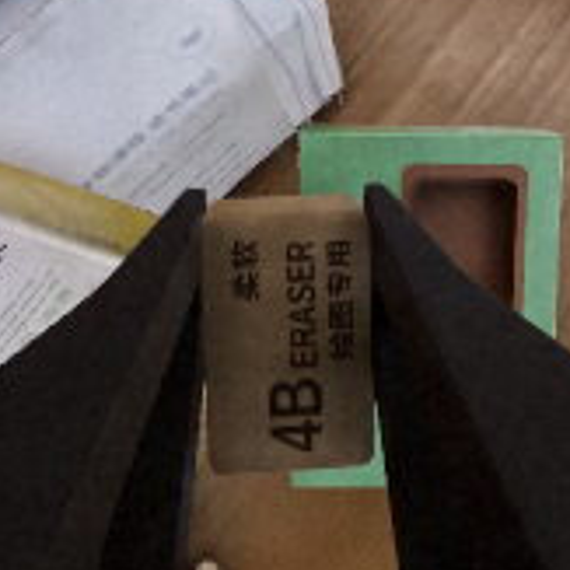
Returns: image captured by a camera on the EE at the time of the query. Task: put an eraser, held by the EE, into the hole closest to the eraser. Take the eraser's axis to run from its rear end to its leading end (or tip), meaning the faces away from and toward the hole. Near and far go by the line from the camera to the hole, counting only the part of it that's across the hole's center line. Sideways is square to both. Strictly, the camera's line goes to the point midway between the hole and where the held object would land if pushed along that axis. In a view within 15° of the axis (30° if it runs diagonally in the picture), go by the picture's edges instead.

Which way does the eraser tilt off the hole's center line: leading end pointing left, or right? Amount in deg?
left, 1°
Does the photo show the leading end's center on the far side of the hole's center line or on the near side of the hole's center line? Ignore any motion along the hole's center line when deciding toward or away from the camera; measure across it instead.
near side
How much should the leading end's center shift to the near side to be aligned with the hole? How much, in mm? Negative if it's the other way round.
-23.4
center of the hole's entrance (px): (461, 261)
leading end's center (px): (288, 311)
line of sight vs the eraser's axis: 21°
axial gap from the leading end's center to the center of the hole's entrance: 54.7 mm
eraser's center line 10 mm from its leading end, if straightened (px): (287, 336)
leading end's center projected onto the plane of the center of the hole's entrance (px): (289, 226)
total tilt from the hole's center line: 1°
